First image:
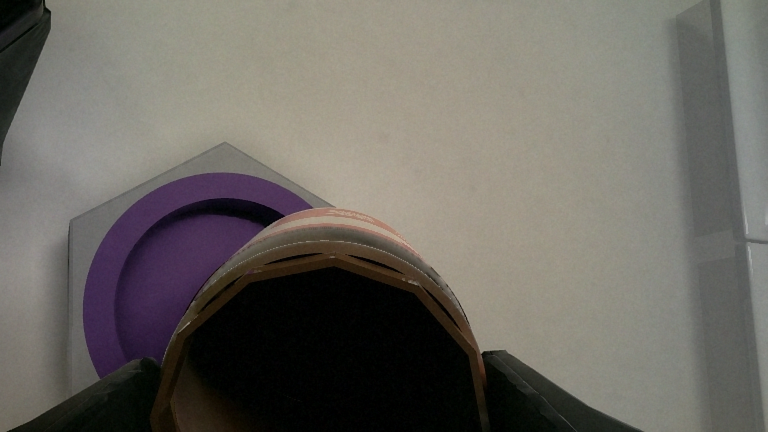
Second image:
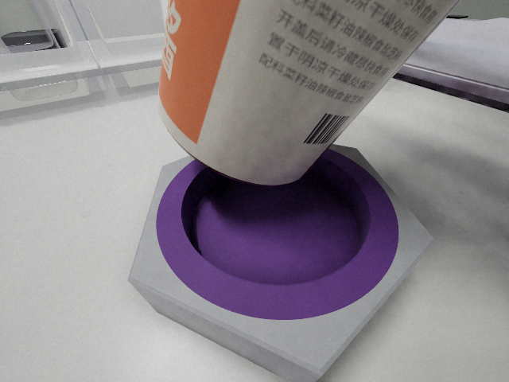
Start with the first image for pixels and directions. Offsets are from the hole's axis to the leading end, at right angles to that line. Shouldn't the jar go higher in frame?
Yes
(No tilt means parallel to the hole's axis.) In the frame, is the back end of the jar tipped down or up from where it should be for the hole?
down
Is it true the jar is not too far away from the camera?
No
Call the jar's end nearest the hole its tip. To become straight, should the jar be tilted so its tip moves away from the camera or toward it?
It should be tilted so its tip moves toward the camera.
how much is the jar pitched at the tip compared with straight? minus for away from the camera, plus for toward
-25°
